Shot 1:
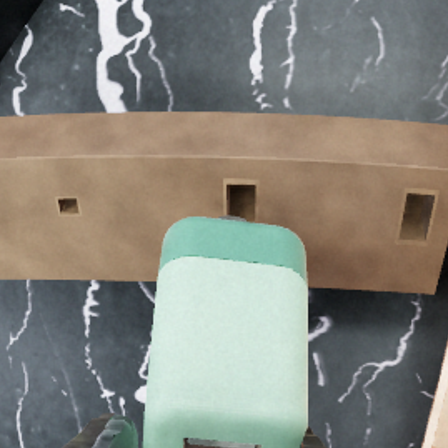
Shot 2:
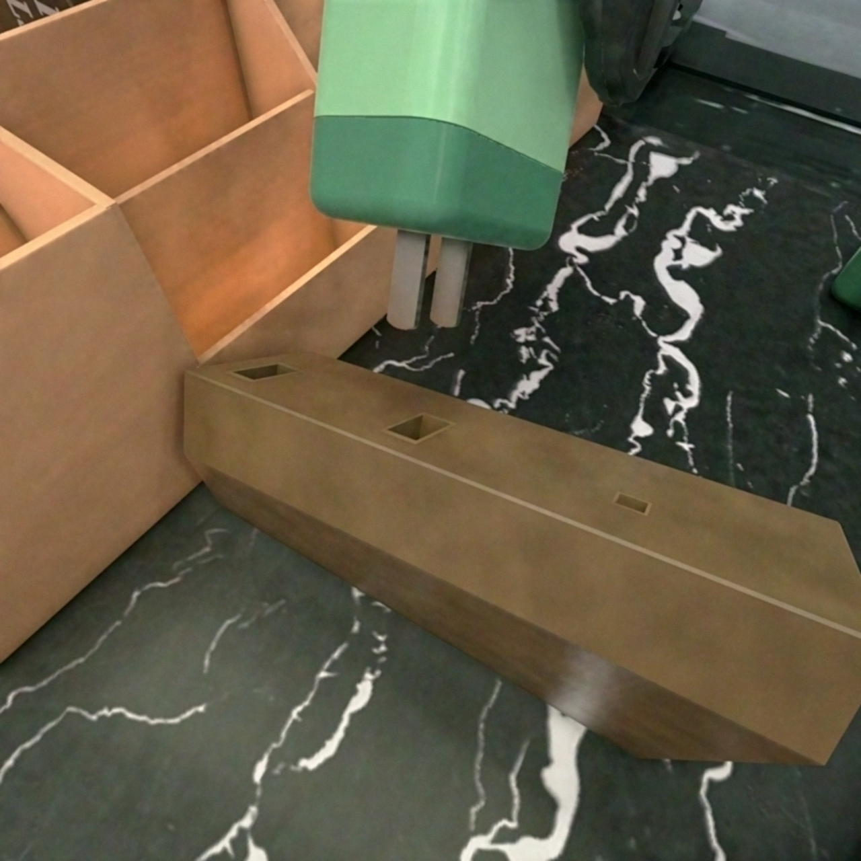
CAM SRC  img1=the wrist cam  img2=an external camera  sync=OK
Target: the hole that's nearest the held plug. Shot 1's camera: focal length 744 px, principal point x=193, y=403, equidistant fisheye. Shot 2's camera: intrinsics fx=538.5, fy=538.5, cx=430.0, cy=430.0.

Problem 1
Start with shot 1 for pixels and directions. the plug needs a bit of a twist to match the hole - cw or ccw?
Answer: ccw
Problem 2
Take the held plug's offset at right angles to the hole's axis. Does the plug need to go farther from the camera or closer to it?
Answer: Farther from the camera, by 8.4 mm.
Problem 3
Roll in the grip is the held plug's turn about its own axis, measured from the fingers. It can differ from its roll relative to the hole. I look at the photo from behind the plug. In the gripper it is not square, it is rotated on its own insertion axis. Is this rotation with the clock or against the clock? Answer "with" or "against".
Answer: with
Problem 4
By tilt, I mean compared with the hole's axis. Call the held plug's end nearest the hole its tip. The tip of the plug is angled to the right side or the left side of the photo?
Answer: It is angled to the left side.
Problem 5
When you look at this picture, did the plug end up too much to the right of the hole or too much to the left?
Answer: left
